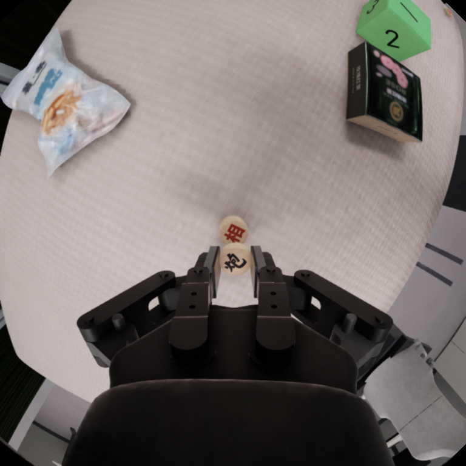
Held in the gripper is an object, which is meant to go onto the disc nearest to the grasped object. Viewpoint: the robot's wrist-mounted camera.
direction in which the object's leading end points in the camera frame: [0.02, -0.30, 0.95]
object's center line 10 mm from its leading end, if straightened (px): [236, 261]
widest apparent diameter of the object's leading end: 31 px
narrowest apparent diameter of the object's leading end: 28 px
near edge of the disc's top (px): [230, 220]
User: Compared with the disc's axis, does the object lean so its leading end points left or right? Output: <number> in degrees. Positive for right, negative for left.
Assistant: +6
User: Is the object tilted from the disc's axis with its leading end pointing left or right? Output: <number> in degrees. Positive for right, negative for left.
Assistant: +6
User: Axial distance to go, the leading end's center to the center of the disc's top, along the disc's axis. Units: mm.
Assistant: Unclear at this size: about 9 to 28 mm. A closer look would settle it.
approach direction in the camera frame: [-0.08, -0.28, 0.96]
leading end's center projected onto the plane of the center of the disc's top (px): [234, 249]
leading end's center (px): [235, 256]
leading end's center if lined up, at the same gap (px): [235, 239]
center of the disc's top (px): [234, 234]
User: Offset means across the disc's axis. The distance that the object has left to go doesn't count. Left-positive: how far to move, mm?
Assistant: -3.4 mm
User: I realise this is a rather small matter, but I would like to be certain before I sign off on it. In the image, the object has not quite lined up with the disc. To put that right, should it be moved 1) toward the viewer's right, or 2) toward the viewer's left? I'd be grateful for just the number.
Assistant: 1
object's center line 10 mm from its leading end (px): [235, 261]
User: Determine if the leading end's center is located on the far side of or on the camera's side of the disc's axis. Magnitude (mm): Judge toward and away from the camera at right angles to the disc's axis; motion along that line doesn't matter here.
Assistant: far side, 12.7 mm
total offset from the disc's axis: 13.2 mm
